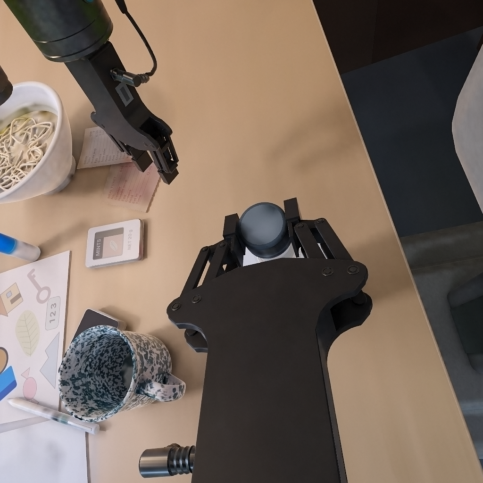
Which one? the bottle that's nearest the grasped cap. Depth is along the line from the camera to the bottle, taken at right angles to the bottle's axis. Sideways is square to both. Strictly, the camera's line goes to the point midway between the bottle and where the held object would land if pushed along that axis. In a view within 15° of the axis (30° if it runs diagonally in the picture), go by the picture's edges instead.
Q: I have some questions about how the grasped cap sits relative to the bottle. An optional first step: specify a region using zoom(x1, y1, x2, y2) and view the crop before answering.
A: zoom(210, 200, 310, 300)
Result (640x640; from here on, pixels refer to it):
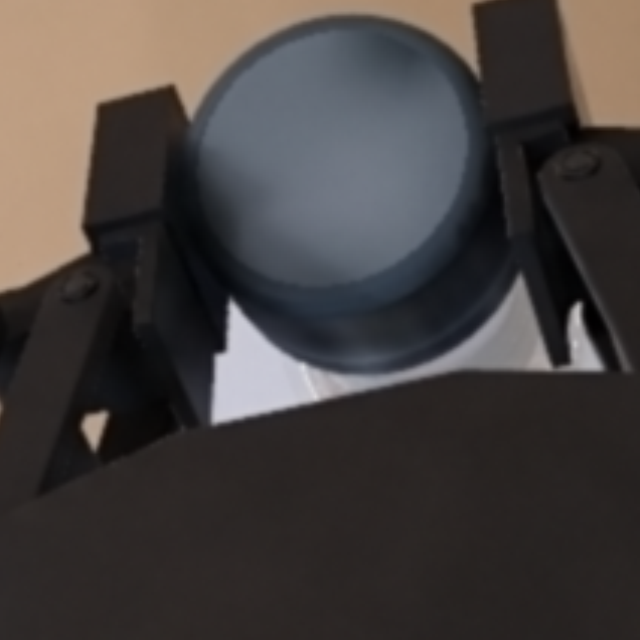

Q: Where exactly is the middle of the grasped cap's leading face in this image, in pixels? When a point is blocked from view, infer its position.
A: [376, 228]

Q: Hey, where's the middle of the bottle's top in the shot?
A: [401, 269]

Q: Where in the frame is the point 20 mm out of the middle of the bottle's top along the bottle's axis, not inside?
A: [362, 200]

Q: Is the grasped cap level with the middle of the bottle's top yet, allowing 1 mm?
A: no

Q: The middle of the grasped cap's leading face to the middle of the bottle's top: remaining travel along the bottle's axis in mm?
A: 6.9 mm

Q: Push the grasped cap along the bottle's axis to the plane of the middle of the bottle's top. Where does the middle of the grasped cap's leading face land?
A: [389, 251]

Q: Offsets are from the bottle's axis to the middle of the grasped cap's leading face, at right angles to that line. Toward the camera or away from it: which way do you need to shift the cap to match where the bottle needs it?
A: Toward

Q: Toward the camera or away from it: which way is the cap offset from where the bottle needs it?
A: Away

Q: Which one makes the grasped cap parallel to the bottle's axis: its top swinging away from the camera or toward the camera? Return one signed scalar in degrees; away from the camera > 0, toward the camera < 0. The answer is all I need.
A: -3

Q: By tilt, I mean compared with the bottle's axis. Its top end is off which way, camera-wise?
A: Away from the camera.
